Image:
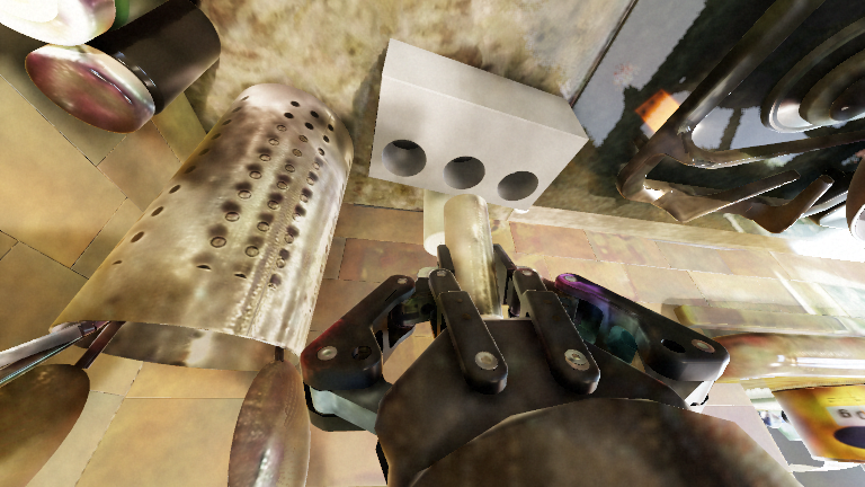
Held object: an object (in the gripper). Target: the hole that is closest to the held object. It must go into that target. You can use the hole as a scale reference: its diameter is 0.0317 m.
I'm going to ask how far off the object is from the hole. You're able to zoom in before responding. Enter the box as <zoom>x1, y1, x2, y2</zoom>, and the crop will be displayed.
<zoom>340, 120, 550, 330</zoom>
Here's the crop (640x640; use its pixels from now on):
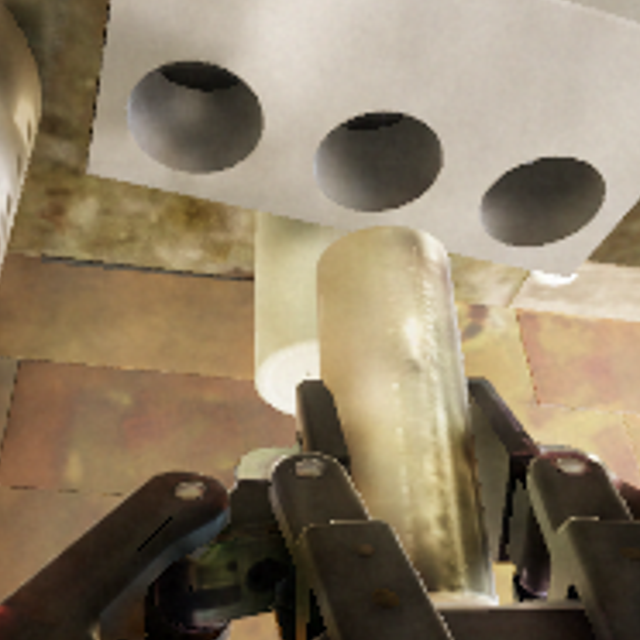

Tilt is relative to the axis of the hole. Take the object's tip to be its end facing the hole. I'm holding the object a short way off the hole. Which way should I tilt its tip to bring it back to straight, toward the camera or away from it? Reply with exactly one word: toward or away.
away

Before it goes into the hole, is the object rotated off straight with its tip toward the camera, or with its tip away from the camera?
It's rotated with its tip toward the camera.
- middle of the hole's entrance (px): (377, 165)
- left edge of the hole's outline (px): (313, 173)

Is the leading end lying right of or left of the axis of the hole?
left

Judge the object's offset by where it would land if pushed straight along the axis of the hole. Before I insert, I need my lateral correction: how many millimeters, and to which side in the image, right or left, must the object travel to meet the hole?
2 mm, right
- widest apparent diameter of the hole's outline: 131 px
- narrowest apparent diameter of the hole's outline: 99 px

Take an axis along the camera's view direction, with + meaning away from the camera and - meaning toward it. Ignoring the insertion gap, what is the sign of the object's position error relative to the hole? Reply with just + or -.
+

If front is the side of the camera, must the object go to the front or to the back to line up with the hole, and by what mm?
To the front, 2 mm.
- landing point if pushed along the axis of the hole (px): (371, 172)
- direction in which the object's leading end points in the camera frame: [-0.01, -0.86, 0.51]
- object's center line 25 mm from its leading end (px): (389, 360)
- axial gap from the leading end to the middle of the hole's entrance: 32 mm
